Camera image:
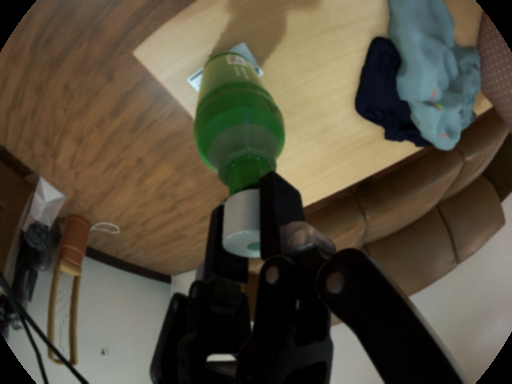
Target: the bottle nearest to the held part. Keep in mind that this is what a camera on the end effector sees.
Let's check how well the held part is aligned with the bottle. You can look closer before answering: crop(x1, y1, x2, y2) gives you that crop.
crop(200, 190, 310, 300)
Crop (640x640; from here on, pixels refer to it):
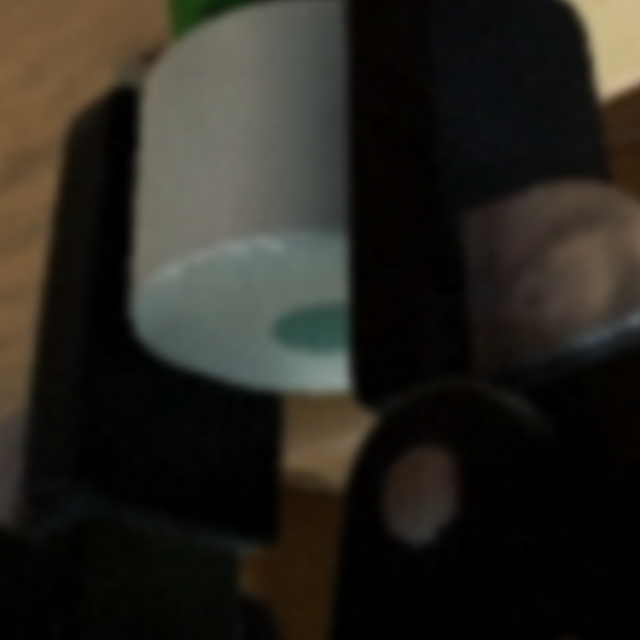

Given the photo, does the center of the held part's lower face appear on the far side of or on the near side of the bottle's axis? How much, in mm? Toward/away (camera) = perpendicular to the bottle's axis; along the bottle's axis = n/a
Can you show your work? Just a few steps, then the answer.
Leading end at (321, 101), bottle at (311, 46)
Gap along the axis ≈ 6.1 mm
Pushed straight on, it lands at (309, 44)
Its miss has a component of 2.0 px to the near side
Scale that way ≈ 6.86 px/mm
Offset = 2.0 / 6.86 = 0.3 mm
Final answer: near side, 0.3 mm

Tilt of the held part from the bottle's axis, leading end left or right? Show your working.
Leading end at (321, 101)
20 mm back along its center line: (331, 322)
If it were straight, that would be at (367, 317)
The difference has a component of 37.0 px left
At about 13.35 px/mm, that's 37.0 / 13.35 = 2.8 mm
Its back end leans asin(2.8 / 20) = 8° that way, so its leading end points right
Final answer: right
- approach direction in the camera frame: [-0.18, -0.77, 0.62]
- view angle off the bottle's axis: 53 degrees
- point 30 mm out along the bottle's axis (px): (379, 365)
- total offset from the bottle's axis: 0.3 mm
